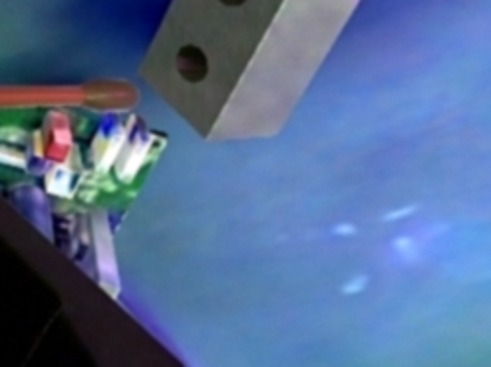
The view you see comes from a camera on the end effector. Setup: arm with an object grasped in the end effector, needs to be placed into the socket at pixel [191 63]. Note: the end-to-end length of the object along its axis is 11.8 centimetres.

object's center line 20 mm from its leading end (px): (79, 95)
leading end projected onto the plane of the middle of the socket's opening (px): (208, 92)
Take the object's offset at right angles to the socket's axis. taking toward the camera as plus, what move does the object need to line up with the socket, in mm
-4.8 mm
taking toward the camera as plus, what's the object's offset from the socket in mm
+4.8 mm
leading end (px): (133, 94)
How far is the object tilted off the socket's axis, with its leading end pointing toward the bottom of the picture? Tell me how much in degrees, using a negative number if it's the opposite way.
0
